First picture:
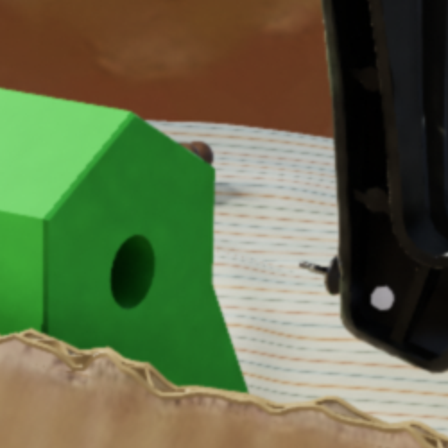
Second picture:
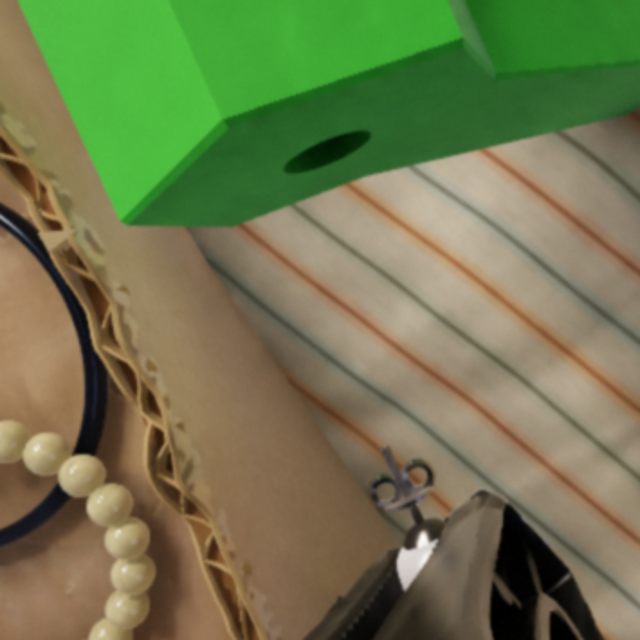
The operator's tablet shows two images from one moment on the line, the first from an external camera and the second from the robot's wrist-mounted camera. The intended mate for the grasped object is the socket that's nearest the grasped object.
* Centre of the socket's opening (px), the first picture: [132, 272]
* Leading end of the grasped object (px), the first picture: [299, 263]
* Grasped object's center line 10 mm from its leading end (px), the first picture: [372, 284]
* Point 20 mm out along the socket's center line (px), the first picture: [270, 300]
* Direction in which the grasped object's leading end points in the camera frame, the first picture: [-0.77, -0.26, 0.58]
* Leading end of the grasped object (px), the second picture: [383, 445]
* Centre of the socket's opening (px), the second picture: [327, 152]
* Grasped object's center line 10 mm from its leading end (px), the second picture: [429, 542]
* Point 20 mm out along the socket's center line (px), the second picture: [414, 346]
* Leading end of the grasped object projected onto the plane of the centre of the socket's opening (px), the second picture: [258, 167]
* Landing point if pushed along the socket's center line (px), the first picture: [111, 226]
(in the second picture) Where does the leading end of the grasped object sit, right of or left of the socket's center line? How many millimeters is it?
6 mm left
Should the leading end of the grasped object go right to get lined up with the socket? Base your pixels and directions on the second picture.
Yes
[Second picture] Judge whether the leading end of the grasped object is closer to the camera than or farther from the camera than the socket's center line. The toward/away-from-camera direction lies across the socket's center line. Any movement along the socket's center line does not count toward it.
Closer
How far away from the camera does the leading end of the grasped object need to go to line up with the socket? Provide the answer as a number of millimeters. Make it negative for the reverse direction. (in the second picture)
+5
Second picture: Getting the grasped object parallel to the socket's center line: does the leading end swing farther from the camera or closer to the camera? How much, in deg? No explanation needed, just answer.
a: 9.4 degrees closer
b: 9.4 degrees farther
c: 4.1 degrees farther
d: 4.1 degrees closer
c
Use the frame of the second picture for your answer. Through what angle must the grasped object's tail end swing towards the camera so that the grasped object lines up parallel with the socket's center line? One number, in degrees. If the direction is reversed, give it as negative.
+4.1
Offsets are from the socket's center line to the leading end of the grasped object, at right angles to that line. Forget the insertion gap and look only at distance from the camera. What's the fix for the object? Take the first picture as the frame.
Move it away from the camera.
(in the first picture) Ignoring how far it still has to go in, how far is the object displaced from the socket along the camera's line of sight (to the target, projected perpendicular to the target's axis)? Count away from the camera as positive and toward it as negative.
-6 mm
